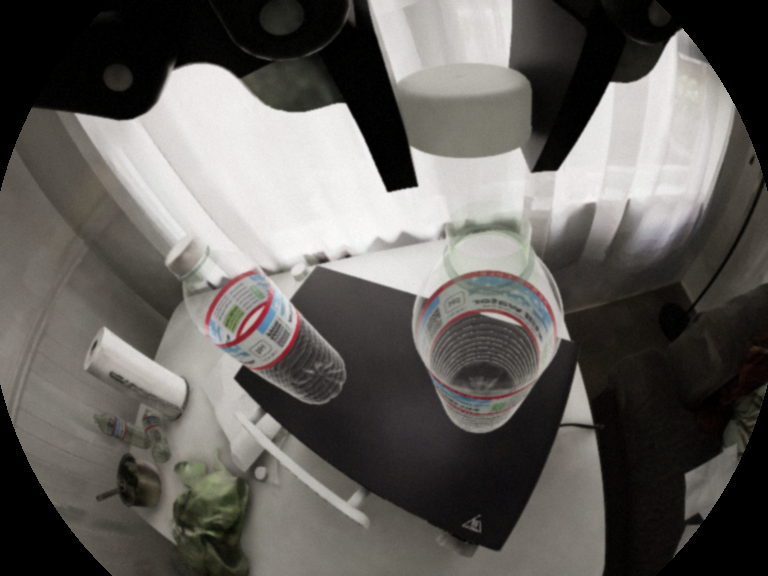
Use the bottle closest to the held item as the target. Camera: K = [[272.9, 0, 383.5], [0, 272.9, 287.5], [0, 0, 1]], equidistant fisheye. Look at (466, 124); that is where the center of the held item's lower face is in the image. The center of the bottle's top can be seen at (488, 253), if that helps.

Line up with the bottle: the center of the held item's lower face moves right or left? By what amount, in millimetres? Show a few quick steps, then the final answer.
Lower end at (466, 124), bottle at (488, 253)
Gap along the axis ≈ 39.6 mm
Pushed straight on, it lands at (479, 252)
Its miss has a component of 9.7 px left
Scale that way ≈ 3.27 px/mm
Offset = 9.7 / 3.27 = 3.0 mm
Answer: 3.0 mm right

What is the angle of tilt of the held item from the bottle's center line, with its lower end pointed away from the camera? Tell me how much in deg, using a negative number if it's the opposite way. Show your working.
If it were straight, the held item would be seen about 70° from end-on
It's seen about 64° from end-on
Its upper end leans 70 - 64 = 6° closer to the camera, so its lower end points farther from the camera
Answer: 6

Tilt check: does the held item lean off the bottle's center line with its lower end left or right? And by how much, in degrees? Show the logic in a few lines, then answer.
Lower end at (466, 124)
10 mm back along its center line: (461, 81)
If it were straight, that would be at (458, 80)
The difference has a component of 2.6 px right
At about 5.06 px/mm, that's 2.6 / 5.06 = 0.5 mm
Its upper end leans asin(0.5 / 10) = 3° that way, so its lower end points left
Answer: 3° left
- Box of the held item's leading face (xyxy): [402, 102, 531, 158]
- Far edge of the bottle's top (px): (487, 223)
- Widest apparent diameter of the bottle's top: 92 px
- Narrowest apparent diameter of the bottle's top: 68 px
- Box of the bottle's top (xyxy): [443, 223, 535, 291]
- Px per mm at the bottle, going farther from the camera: 2.4
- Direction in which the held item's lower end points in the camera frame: [0.26, 0.51, 0.82]
